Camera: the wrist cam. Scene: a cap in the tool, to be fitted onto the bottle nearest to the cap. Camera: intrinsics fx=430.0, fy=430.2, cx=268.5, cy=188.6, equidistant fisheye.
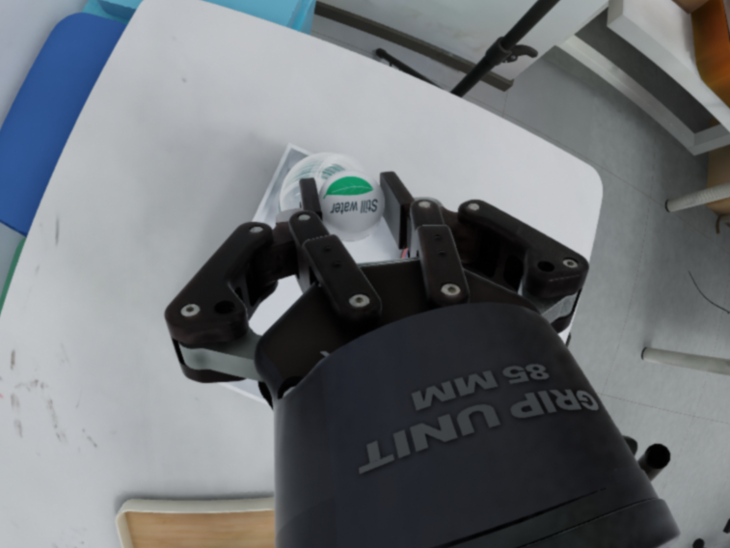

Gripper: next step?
Swing the cap's upper end 5° right and 12° down in the image, pivoting on its leading end. Move the cap 0.16 cm left and 1.84 cm up in the image. Then slide it straight on.

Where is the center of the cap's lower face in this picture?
(348, 210)

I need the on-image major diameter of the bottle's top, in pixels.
49 px

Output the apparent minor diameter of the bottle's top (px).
47 px

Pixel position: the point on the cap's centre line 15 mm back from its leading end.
(351, 200)

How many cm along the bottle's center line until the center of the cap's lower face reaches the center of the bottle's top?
Hard to tell when looking along the axis: about 0.00 to 1.40 cm. A look from the side would help.

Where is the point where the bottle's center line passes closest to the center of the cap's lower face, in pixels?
(344, 174)

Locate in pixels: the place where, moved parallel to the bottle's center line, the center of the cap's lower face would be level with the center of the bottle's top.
(345, 212)

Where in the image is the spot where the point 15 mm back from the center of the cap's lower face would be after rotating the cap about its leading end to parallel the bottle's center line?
(354, 206)
